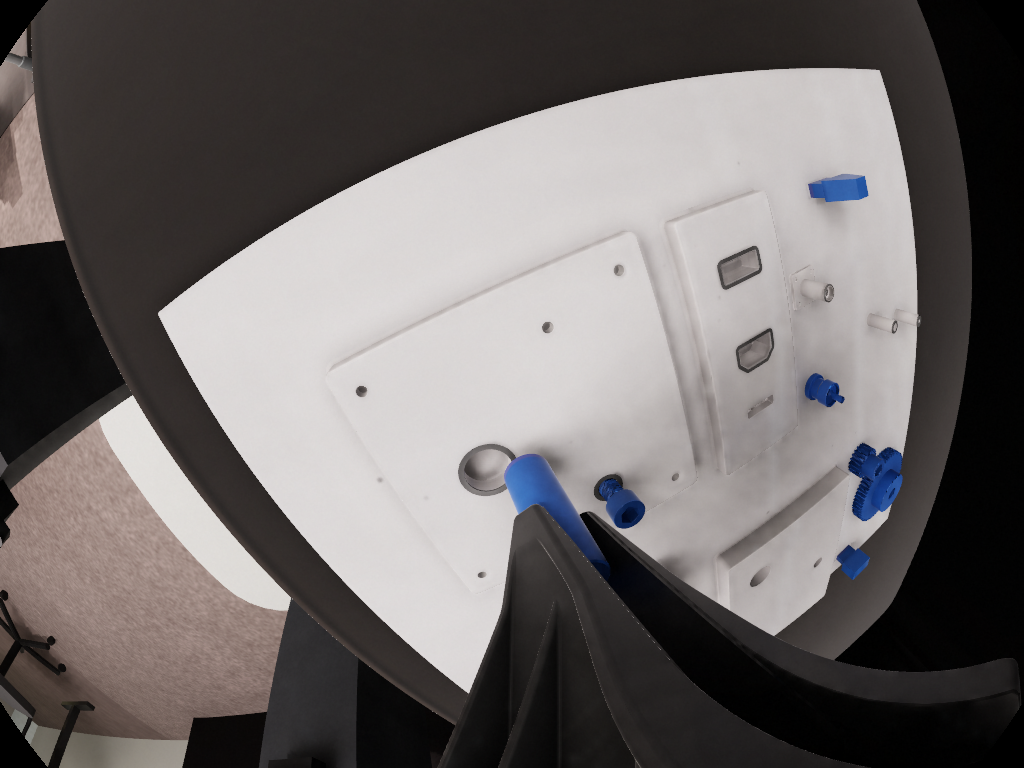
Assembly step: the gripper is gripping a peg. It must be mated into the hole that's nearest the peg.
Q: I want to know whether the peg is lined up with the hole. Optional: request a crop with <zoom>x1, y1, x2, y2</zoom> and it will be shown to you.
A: <zoom>450, 400, 630, 580</zoom>
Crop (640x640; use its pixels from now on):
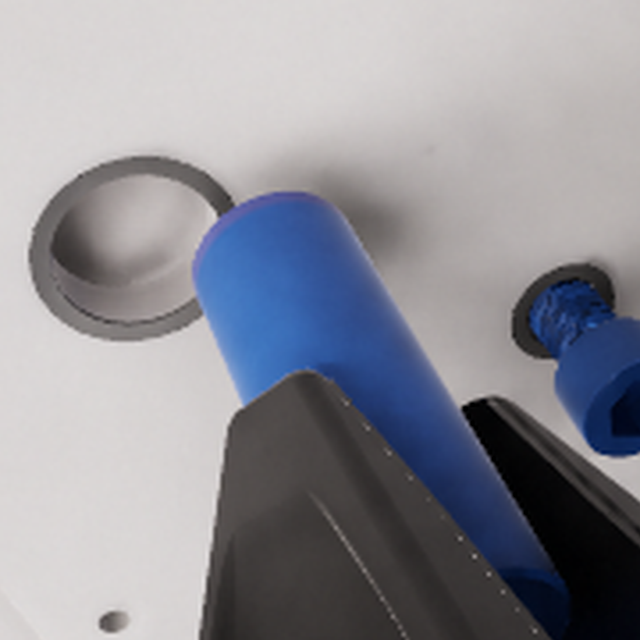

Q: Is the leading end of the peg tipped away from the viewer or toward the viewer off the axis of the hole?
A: toward

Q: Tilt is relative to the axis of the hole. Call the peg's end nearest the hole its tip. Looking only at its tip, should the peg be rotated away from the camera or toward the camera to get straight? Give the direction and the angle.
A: Away from the camera, 5°

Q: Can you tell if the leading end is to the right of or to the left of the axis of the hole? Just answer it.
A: right

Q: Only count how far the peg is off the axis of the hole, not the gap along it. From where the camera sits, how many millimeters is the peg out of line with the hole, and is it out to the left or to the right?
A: 11.8 mm, to the right

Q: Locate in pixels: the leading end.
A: (272, 258)

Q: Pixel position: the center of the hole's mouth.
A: (137, 252)

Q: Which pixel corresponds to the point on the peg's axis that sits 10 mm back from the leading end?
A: (303, 322)

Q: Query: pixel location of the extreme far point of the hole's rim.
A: (165, 318)

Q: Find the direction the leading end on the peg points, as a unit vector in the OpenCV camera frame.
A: [-0.25, -0.39, 0.88]

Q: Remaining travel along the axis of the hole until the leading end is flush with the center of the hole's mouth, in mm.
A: 7.1 mm

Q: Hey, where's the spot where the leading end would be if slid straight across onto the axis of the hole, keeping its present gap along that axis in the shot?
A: (149, 291)
